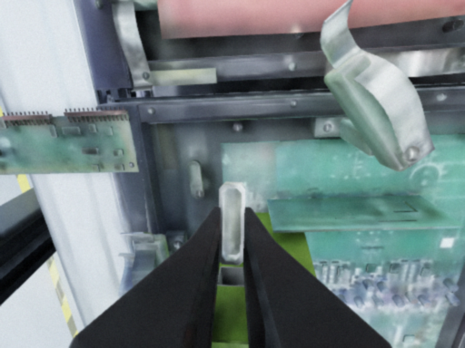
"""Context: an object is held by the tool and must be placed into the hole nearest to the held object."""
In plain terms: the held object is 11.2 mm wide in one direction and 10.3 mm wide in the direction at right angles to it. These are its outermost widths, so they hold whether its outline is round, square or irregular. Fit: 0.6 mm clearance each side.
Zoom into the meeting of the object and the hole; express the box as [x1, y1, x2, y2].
[120, 160, 300, 340]
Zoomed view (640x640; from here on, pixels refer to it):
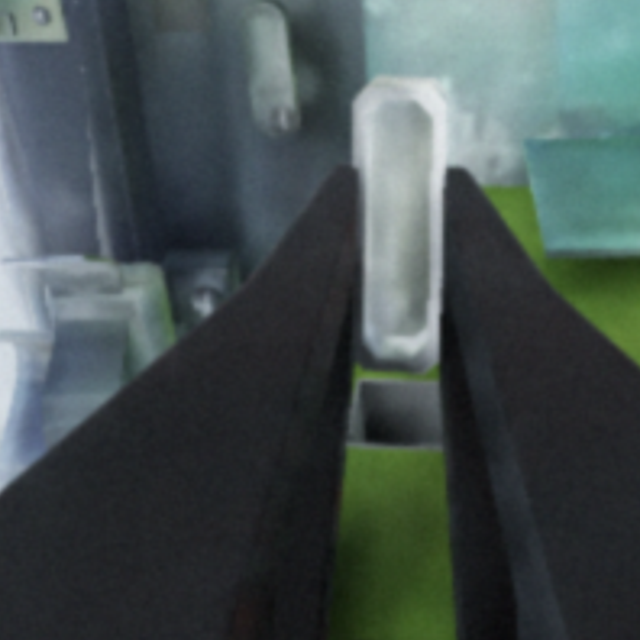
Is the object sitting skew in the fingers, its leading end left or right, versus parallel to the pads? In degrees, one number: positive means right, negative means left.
0
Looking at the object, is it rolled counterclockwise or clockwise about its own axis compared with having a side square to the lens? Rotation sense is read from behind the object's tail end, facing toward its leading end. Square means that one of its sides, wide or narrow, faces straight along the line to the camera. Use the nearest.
clockwise
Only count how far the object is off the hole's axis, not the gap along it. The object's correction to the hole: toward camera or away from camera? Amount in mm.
Away from camera, 2.7 mm.
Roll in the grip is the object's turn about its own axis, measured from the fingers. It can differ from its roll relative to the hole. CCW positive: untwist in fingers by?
+5°
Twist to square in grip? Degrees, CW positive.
-5°
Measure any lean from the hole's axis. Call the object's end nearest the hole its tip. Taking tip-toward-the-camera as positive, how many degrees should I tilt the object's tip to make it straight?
-15 degrees
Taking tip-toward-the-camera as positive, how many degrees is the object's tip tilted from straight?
15 degrees
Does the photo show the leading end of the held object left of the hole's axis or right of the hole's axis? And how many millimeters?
right, 0.1 mm
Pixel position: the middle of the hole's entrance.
(400, 412)
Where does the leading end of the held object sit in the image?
(397, 354)
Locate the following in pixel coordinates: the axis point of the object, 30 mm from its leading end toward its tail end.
(402, 125)
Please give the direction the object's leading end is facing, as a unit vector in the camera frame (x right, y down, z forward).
[-0.02, 0.99, 0.11]
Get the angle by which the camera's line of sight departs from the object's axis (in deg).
65 degrees
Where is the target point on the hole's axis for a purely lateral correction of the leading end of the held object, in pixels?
(396, 340)
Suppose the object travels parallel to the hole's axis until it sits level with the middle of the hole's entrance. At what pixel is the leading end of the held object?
(402, 427)
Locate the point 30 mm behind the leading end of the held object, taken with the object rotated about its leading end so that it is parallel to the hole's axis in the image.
(385, 147)
